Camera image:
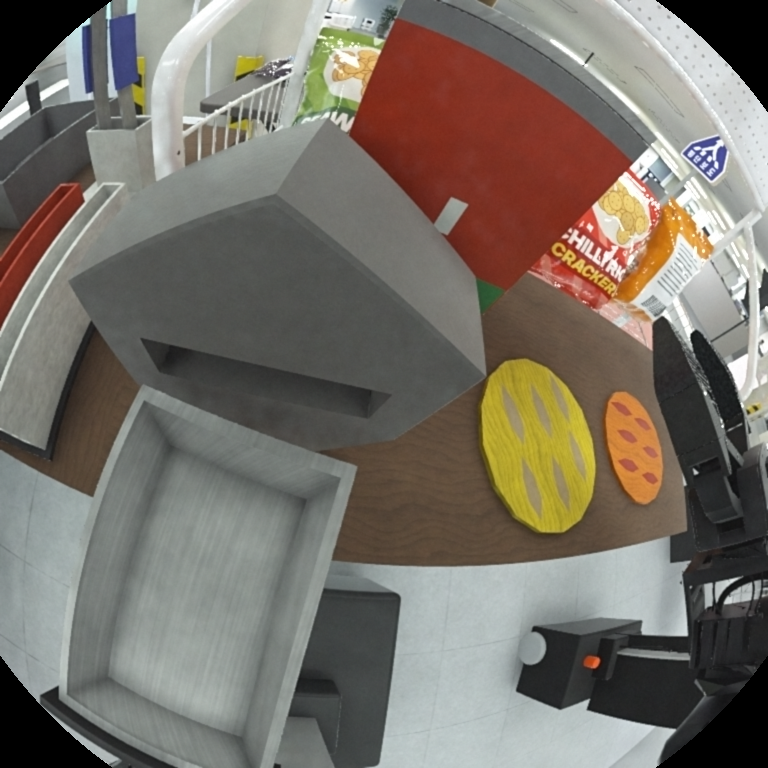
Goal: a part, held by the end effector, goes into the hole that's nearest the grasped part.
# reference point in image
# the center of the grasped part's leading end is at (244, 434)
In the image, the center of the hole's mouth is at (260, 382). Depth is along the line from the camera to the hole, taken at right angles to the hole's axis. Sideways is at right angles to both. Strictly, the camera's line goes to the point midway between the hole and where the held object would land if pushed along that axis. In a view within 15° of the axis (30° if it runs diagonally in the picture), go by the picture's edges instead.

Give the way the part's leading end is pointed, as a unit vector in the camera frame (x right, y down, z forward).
[0.24, -0.85, 0.48]
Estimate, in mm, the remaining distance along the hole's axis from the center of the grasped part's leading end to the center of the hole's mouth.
11.3 mm
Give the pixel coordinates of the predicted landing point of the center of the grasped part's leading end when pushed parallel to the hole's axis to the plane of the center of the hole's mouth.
(253, 394)
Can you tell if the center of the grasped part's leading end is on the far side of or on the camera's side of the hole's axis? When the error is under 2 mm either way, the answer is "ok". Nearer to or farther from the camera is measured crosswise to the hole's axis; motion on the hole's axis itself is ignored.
Far side
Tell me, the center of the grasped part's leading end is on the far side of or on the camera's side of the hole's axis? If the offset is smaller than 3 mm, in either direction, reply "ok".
Far side
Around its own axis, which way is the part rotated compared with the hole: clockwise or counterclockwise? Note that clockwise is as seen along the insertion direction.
Counterclockwise
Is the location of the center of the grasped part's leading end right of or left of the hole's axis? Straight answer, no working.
Left
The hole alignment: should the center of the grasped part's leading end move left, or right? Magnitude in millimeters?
1.1 mm right
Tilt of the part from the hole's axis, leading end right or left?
Right
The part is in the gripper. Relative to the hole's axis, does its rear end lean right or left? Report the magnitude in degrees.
10° left
